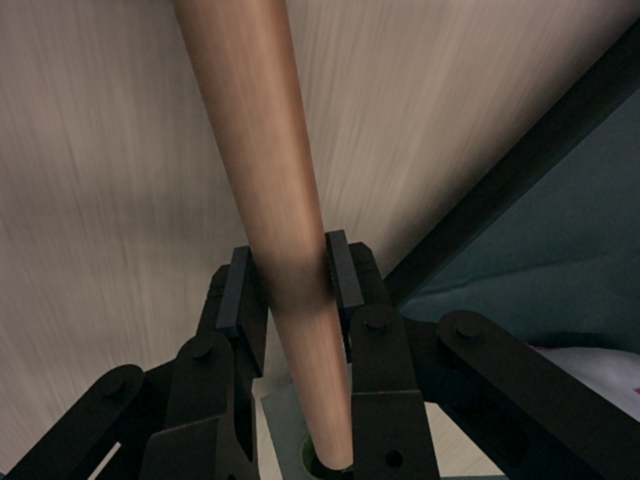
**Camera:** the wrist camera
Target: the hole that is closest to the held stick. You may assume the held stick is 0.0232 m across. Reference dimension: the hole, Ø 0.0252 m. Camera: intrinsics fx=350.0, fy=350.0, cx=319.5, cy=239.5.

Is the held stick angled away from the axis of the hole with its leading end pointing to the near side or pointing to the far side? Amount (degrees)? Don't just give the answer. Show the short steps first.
If it were straight, the held stick would be seen about 22° from end-on
It's seen about 25° from end-on
Its back end leans 25 - 22 = 3° to the far side, so its leading end points to the near side
Final answer: Near side, 3°

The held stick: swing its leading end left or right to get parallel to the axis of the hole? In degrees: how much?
Right, 2°

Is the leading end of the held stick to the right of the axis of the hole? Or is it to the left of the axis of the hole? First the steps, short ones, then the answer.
Leading end at [337, 446], hole at [325, 451]
Gap along the axis ≈ 3.7 mm
Pushed straight in, it lands at [338, 449]
Its miss has a component of 13.4 px right
Scale that way ≈ 1.91 px/mm
Offset = 13.4 / 1.91 = 7.0 mm
Final answer: Right
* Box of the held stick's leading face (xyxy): [315, 424, 359, 470]
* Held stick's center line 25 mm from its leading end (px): [331, 421]
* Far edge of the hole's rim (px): [317, 429]
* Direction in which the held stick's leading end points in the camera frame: [0.14, 0.81, 0.57]
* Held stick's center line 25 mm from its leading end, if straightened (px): [330, 425]
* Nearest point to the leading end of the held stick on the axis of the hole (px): [324, 449]
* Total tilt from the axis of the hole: 4°
